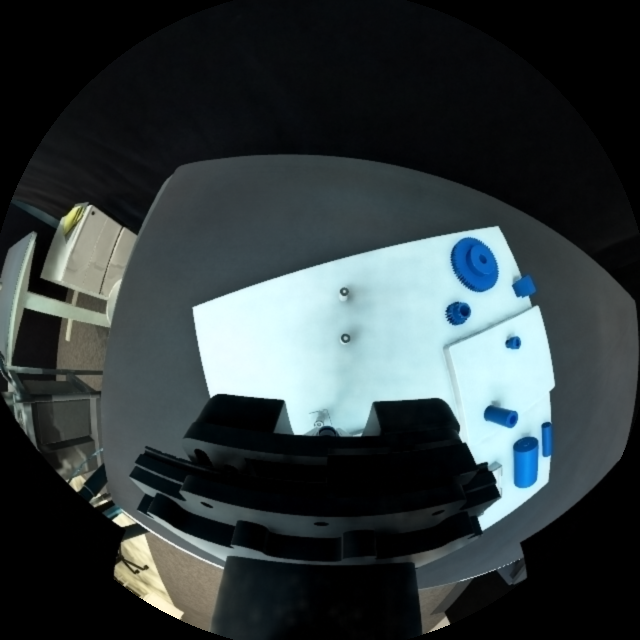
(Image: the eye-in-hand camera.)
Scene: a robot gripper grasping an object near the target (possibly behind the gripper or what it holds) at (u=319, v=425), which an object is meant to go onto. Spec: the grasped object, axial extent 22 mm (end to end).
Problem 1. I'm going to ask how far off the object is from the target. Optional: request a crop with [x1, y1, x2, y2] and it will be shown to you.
[280, 370, 380, 470]
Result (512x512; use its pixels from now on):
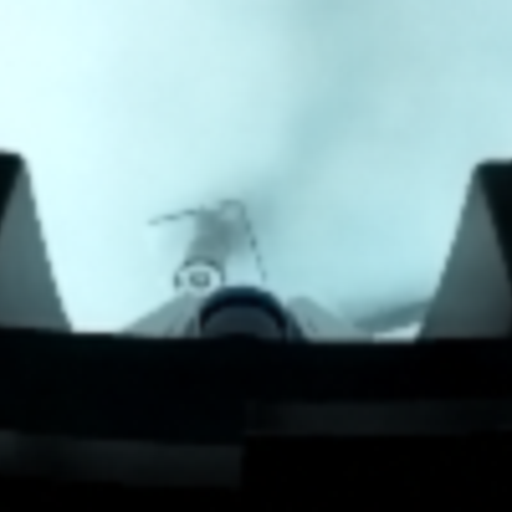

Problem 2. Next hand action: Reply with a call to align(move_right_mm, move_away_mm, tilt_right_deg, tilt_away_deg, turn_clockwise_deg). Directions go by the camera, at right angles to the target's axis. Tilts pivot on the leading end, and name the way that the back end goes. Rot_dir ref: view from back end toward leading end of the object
align(-7.3, 0.4, -1, -8, 0)
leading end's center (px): (242, 326)
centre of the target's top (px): (199, 283)
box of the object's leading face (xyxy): [192, 283, 292, 368]
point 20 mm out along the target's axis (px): (191, 321)
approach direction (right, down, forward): [0.05, 0.16, 0.99]

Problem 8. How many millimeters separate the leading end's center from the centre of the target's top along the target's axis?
Unclear at this size: about 9 to 29 mm. A closer look would help.
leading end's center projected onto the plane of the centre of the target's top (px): (244, 286)
